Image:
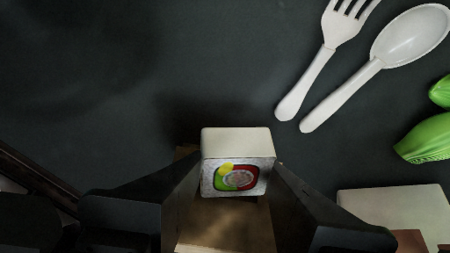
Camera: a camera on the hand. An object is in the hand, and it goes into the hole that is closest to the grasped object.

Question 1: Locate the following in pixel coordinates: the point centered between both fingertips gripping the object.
(238, 160)
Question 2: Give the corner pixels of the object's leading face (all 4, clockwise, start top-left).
(200, 167), (257, 165), (263, 196), (201, 198)
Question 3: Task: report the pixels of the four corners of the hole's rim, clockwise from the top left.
(205, 159), (265, 168), (263, 204), (199, 194)
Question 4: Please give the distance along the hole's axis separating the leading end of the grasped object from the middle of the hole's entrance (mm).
4.9
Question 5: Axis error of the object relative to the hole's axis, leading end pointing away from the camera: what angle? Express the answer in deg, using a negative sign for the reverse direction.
-12
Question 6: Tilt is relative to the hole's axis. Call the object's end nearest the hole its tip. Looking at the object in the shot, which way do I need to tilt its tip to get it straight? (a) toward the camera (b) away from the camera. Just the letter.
b
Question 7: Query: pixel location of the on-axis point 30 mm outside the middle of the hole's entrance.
(241, 161)
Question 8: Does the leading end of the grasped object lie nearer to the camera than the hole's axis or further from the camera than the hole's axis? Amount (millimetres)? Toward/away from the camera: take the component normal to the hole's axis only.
2.6 mm nearer
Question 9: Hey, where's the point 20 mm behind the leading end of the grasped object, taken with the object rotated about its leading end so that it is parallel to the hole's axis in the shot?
(235, 168)
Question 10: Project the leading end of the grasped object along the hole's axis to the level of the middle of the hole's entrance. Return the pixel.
(230, 183)
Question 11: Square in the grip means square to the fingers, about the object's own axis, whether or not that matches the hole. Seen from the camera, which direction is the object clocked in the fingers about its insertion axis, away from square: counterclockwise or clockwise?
counterclockwise
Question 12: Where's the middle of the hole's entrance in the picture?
(233, 181)
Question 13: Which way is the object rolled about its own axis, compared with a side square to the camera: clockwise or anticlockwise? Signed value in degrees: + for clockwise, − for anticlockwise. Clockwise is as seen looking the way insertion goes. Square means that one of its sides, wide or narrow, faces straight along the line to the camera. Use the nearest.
-13
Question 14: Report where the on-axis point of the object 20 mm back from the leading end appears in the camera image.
(234, 160)
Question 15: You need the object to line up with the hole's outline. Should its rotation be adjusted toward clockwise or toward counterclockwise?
It should be adjusted toward clockwise.
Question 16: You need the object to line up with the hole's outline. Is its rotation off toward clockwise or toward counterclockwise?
It's off toward counterclockwise.
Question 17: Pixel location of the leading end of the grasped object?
(231, 181)
